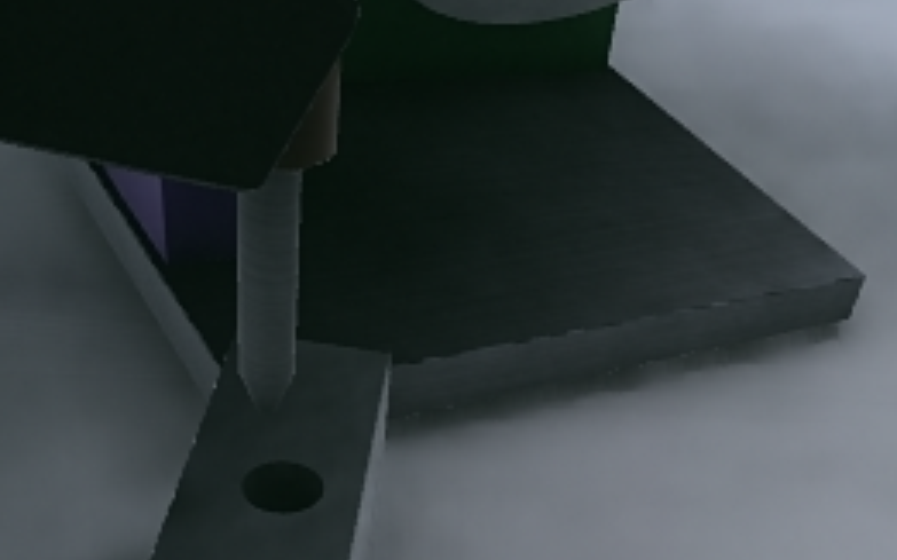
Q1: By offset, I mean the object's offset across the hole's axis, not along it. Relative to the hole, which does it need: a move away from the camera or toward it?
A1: toward
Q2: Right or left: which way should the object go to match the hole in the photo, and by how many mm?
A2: Right, 1.9 mm
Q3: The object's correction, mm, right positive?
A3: 1.9 mm
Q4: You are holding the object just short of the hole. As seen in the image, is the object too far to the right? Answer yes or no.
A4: No
